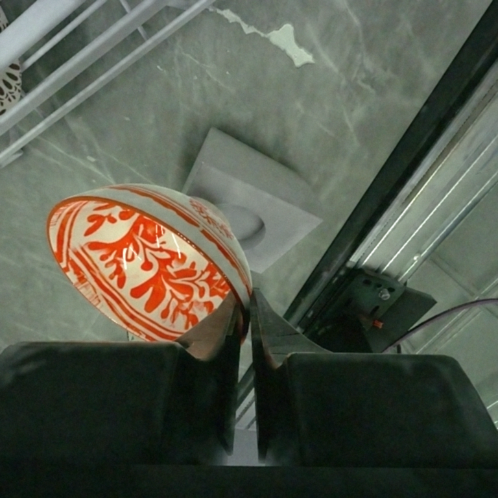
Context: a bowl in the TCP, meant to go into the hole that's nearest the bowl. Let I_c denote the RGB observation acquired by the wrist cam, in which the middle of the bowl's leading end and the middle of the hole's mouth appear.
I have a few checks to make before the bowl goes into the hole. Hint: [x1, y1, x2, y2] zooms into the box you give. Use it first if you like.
[100, 130, 360, 390]
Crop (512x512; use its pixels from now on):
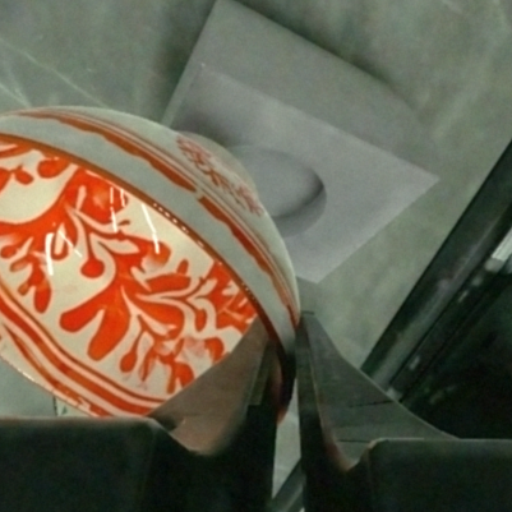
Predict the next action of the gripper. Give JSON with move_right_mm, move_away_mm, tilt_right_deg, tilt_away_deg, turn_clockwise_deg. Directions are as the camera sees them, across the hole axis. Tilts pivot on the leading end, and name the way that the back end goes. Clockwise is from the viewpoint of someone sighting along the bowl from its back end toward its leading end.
{"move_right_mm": 20.7, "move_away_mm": 8.7, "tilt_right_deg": 19, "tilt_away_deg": 8, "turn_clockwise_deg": 0}
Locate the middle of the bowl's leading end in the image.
(198, 190)
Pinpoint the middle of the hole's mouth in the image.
(255, 197)
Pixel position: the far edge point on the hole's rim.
(246, 238)
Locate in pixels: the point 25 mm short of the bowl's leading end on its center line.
(162, 234)
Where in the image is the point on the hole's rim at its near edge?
(267, 147)
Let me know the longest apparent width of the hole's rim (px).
143
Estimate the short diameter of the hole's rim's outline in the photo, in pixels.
93
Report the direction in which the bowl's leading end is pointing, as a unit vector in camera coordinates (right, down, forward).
[0.34, -0.62, 0.71]
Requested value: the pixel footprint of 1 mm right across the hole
2.7
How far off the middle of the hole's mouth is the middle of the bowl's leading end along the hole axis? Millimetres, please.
8.5 mm
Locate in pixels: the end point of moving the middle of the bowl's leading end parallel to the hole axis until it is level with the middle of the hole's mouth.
(202, 172)
